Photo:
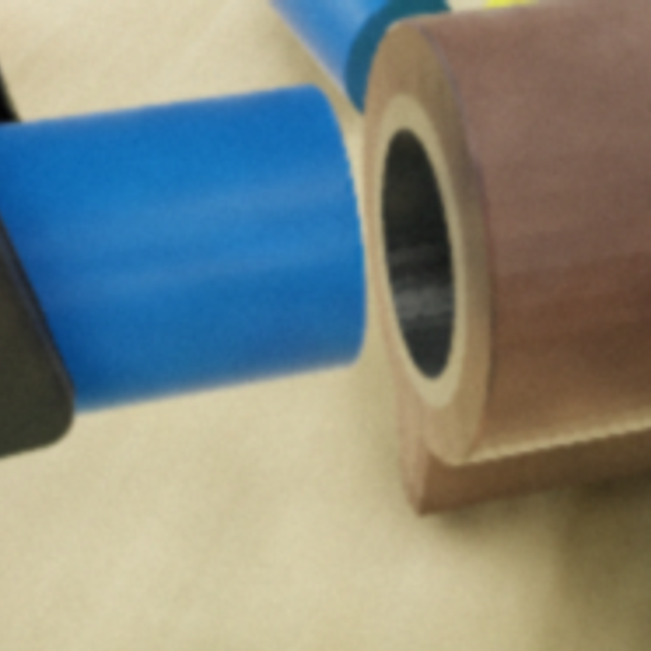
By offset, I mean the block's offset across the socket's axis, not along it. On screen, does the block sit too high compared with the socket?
Yes
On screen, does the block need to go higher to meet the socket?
No
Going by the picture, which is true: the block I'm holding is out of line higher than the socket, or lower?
higher
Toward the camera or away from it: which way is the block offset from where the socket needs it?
Toward
